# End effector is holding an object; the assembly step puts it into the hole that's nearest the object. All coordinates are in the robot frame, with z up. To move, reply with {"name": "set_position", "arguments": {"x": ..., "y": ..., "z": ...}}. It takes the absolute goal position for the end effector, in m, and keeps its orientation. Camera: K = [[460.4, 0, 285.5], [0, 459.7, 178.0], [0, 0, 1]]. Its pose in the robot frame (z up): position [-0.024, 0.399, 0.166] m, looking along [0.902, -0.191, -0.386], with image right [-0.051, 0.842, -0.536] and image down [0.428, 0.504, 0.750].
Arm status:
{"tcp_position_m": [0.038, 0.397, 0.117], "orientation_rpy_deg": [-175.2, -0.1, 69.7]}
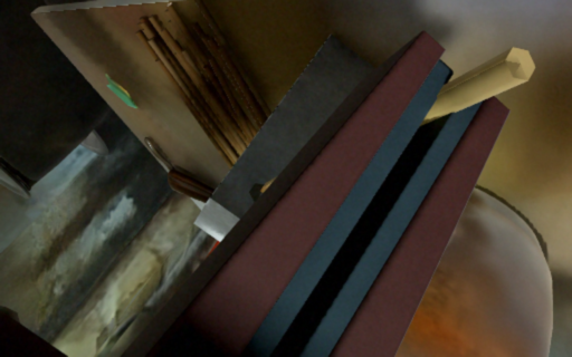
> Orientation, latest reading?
[-175.2, -0.1, 69.7]
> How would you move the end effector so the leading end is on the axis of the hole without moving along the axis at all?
{"name": "set_position", "arguments": {"x": 0.038, "y": 0.398, "z": 0.116}}
